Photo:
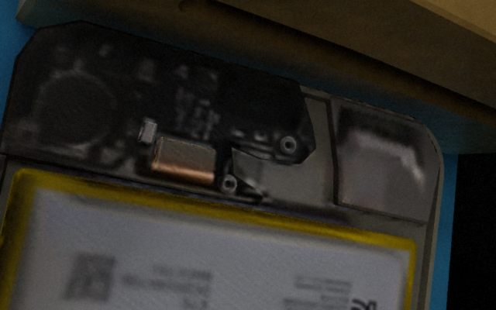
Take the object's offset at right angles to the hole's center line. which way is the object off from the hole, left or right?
left
